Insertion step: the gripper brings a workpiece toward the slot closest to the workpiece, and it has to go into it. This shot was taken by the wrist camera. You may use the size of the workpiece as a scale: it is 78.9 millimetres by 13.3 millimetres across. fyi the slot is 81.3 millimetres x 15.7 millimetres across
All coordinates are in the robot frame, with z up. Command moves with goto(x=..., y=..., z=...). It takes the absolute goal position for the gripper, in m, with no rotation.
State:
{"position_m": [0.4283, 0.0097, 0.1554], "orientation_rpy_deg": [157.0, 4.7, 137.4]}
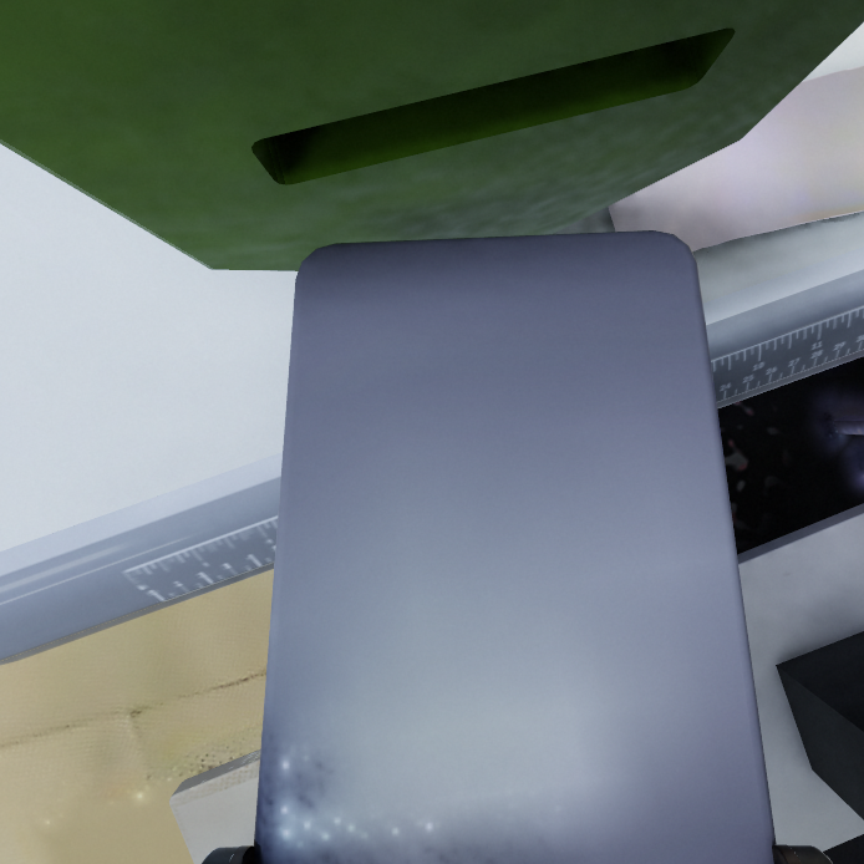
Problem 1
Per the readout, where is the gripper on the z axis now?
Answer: 0.1554
